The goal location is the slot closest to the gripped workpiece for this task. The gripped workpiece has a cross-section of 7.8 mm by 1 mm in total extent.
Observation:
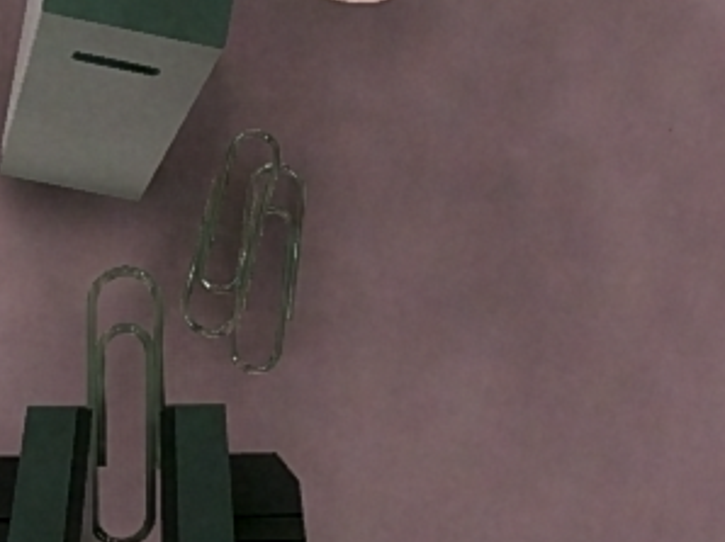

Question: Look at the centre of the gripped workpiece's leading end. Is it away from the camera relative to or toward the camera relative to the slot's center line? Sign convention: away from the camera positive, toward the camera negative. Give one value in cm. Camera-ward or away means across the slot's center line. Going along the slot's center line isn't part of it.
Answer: -0.48
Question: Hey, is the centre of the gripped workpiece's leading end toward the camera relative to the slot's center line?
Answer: yes
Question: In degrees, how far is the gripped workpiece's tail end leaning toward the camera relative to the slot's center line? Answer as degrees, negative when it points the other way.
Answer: -3
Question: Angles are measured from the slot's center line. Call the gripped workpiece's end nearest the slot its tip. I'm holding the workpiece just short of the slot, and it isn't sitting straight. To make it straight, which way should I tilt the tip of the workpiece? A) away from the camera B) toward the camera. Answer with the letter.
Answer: A
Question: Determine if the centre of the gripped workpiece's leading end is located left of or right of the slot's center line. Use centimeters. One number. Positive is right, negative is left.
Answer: 0.43
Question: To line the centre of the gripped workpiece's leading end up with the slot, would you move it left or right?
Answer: left
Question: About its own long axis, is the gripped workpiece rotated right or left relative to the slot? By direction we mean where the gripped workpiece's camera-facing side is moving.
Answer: left
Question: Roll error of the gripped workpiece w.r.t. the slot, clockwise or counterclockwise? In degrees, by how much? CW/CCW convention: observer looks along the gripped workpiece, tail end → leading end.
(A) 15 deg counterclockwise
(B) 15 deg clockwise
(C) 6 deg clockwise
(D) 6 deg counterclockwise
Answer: A
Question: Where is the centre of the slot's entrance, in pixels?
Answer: [116, 64]
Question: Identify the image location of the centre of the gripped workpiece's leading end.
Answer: [124, 265]
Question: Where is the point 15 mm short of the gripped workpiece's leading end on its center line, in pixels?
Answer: [125, 413]
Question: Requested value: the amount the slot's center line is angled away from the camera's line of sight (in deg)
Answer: 70
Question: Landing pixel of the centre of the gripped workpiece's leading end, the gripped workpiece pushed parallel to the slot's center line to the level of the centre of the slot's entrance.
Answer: [159, 55]
